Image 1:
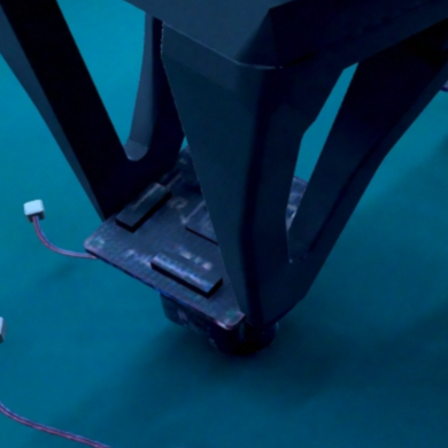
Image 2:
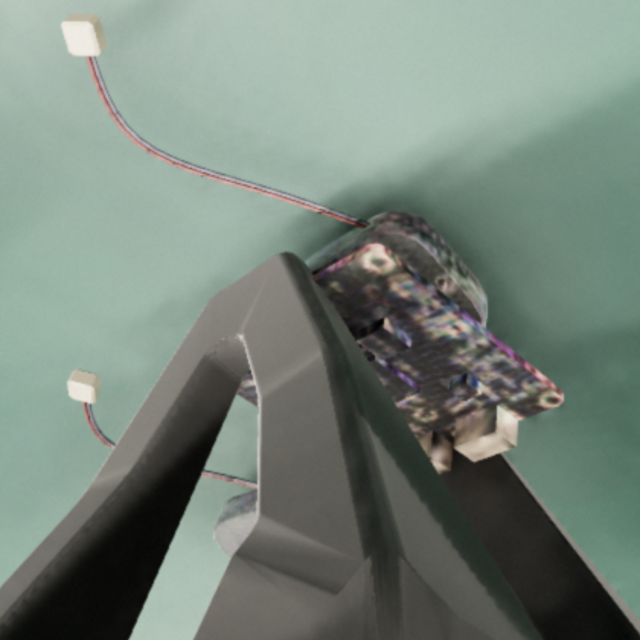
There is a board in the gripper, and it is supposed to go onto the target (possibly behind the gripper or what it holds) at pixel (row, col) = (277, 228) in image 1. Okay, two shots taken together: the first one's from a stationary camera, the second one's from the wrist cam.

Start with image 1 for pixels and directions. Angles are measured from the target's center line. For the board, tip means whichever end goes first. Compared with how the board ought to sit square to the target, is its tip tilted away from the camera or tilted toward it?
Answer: Away from the camera
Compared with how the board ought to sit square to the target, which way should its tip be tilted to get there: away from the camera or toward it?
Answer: Toward it
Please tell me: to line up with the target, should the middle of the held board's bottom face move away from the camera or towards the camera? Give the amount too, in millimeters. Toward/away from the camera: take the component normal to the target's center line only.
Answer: away, 0.3 mm
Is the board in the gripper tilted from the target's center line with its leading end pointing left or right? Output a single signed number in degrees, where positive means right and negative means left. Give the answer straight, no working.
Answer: -2
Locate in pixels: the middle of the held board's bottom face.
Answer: [216, 229]
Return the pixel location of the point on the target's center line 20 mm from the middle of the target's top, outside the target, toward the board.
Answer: [209, 195]
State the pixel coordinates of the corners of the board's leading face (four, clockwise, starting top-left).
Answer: [81, 251], [202, 138], [350, 208], [233, 334]
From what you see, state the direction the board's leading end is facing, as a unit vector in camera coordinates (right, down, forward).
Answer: [0.08, 0.70, 0.71]
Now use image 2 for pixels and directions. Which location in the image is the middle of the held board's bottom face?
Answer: [374, 368]
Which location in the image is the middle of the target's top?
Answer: [389, 313]
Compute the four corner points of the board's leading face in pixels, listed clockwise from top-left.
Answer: [182, 346], [377, 235], [567, 390], [371, 466]
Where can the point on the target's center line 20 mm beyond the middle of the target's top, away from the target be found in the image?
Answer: [364, 406]
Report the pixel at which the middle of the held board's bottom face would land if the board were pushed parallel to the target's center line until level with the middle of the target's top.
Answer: [388, 315]
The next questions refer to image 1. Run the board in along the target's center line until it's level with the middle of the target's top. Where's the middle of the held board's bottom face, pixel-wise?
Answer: [227, 278]
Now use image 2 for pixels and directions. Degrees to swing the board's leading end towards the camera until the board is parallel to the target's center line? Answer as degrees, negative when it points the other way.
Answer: -12
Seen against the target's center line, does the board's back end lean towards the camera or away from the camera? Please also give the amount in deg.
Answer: away, 12 deg
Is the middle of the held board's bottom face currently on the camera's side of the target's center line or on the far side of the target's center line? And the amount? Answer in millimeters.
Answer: far side, 0.4 mm
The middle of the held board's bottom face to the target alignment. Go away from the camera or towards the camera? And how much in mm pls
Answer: towards, 0.4 mm
